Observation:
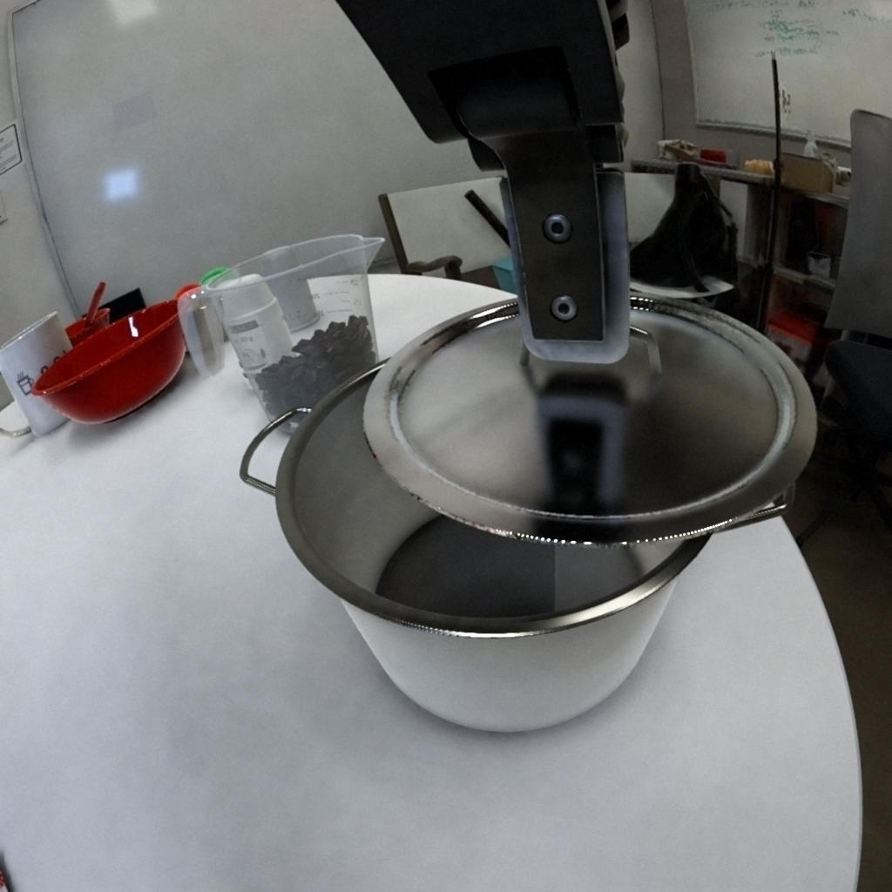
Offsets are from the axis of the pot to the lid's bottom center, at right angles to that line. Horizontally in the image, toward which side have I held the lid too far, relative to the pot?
The right.

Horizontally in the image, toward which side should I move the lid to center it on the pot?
The left.

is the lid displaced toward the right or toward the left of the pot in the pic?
toward the right

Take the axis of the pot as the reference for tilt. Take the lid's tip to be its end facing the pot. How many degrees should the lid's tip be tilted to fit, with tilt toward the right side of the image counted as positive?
-3°

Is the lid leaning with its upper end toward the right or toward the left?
Its upper end is leaning toward the left.

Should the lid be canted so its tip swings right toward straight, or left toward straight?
Left

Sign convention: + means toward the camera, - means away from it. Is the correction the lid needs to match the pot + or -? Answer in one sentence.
The correction is +.

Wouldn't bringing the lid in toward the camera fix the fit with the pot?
Yes

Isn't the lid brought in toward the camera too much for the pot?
No
